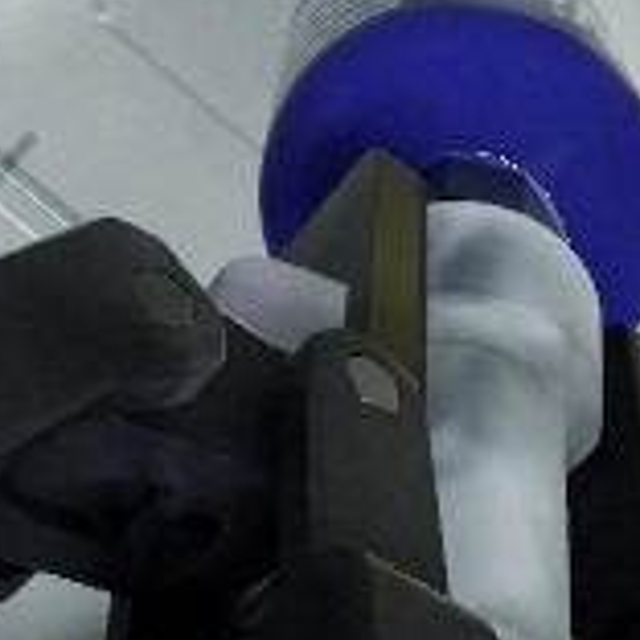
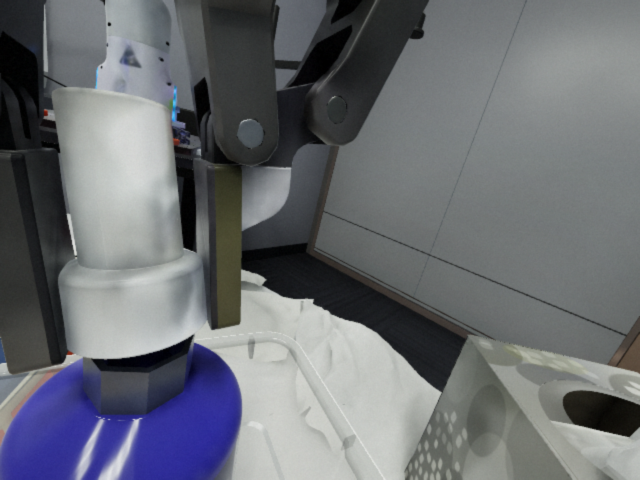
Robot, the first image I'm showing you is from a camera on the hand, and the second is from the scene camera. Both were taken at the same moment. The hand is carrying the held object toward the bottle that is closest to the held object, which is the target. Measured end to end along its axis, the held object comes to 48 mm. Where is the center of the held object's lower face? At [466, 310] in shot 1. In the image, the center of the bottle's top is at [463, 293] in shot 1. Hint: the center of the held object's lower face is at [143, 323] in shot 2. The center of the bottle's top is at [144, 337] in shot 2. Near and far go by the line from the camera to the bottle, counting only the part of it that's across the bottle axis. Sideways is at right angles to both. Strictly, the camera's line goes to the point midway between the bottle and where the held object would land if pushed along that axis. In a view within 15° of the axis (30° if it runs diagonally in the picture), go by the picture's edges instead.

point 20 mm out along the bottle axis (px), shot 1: [457, 385]
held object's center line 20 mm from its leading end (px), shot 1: [455, 445]
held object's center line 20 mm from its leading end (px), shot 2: [137, 239]
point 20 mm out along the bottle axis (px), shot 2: [149, 262]
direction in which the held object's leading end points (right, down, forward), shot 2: [-0.05, 0.98, 0.21]
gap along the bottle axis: 4.5 mm
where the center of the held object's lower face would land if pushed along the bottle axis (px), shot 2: [143, 339]
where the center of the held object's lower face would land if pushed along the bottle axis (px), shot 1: [467, 292]
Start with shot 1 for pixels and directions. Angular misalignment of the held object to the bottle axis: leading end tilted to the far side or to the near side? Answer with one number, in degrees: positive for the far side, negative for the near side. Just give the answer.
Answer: -12.0
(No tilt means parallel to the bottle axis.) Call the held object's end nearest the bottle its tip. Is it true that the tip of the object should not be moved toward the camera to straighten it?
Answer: Yes
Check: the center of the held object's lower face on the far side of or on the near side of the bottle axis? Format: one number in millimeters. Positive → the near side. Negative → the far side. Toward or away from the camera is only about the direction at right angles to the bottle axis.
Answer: 0.2
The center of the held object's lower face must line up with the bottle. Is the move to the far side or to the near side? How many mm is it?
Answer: 0.2 mm to the far side
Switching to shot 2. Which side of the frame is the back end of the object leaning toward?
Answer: Left
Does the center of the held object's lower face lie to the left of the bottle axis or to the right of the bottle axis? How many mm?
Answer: 0.3 mm left
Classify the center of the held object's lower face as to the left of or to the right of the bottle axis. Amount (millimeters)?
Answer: 0.3 mm left
